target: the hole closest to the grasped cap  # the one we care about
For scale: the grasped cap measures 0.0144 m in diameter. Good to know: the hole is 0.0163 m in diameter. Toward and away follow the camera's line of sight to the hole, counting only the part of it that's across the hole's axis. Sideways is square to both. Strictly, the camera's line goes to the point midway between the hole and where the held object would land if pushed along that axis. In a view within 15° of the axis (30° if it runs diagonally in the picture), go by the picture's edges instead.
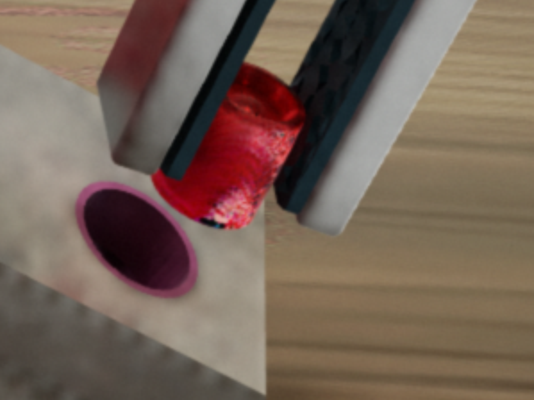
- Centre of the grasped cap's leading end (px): (201, 193)
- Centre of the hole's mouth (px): (137, 239)
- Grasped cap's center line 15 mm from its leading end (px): (252, 100)

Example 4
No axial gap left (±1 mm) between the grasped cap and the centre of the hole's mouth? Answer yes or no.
No
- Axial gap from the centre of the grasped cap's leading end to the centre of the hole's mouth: 14.0 mm
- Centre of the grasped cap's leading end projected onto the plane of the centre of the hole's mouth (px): (138, 261)
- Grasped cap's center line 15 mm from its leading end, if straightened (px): (270, 118)

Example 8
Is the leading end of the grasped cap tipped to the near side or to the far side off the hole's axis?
Near side

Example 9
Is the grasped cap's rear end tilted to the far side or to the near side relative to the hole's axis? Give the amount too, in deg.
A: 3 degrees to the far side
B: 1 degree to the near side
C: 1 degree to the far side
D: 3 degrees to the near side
A

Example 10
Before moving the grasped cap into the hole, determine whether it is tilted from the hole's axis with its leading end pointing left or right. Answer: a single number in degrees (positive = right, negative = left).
12

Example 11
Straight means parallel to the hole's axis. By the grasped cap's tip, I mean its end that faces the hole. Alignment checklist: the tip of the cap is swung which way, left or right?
right

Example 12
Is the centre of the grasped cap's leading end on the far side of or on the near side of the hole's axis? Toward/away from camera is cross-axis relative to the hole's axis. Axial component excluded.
Near side

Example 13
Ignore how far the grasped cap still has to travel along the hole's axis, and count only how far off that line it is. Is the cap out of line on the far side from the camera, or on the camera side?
On the camera side, 3.5 mm.
